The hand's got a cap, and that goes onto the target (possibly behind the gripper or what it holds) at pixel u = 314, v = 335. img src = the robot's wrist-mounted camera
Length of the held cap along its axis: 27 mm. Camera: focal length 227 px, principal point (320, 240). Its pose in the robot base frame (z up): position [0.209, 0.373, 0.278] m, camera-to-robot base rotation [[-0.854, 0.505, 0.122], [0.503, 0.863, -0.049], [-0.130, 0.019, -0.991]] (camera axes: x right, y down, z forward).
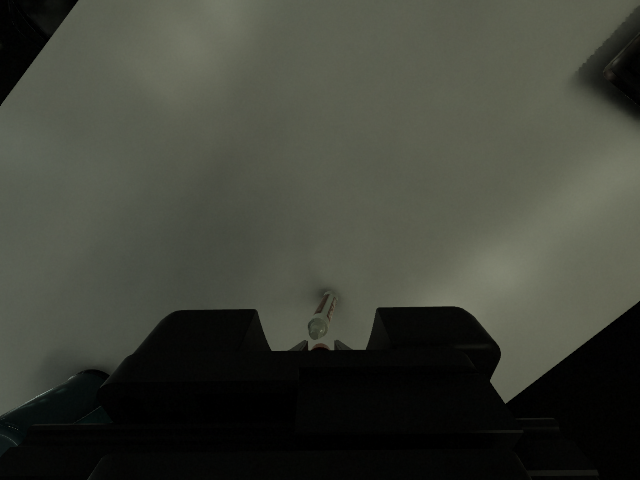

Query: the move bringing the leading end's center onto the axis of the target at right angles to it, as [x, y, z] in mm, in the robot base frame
[4.5, -7.5, 0.0]
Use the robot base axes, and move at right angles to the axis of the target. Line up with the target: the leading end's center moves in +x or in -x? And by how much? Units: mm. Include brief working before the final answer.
Move right ≈ -8.5 mm, along [-0.69, 0.73, 0.00]
Move away from the camera ≈ -1.9 mm, along [0.73, 0.69, 0.00]
x: -8.5 × -0.69 + -1.9 × 0.73 = 4.5 mm
Answer: 4.5 mm +x
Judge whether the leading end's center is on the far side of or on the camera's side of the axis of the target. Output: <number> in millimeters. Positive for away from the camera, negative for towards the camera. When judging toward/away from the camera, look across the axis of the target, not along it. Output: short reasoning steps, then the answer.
Leading end at (321, 354), target at (314, 335)
Gap along the axis ≈ 18.6 mm
Pushed straight on, it lands at (324, 342)
Its miss has a component of 2.4 px away from the camera
Scale that way ≈ 1.28 px/mm
Offset = 2.4 / 1.28 = 1.9 mm
Answer: 1.9
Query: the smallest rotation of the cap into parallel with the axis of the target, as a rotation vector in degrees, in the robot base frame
[-10, 10, 0]
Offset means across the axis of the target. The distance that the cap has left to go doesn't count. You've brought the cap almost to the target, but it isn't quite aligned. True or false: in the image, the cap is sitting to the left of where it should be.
False
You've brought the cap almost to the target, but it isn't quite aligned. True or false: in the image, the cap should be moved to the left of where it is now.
True
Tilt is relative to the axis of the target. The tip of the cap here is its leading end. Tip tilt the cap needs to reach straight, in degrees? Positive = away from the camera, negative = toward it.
-14°
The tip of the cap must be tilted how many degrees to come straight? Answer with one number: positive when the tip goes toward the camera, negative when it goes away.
+14°
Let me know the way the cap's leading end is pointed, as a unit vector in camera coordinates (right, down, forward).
[0.07, 0.21, 0.98]
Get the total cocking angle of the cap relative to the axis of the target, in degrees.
14
